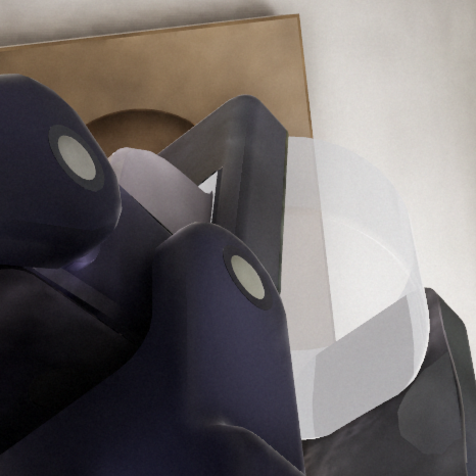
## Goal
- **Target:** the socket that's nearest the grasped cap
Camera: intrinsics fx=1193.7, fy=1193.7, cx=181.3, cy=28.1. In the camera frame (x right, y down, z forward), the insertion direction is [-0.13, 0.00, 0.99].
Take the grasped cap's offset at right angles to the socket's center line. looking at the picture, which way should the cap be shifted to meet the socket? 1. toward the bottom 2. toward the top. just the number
1
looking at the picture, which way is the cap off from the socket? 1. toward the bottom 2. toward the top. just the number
2
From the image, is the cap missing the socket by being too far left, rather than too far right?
No
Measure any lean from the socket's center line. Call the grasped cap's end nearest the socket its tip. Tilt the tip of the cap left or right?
Left
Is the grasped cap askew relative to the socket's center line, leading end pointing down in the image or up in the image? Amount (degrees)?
Up, 20 deg
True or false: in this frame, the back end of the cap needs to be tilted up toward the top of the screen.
True
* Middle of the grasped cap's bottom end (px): (291, 247)
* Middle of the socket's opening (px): (139, 213)
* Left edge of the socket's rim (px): (33, 216)
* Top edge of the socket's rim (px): (139, 108)
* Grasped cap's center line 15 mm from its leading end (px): (291, 316)
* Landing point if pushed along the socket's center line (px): (243, 207)
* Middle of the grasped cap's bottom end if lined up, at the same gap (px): (164, 255)
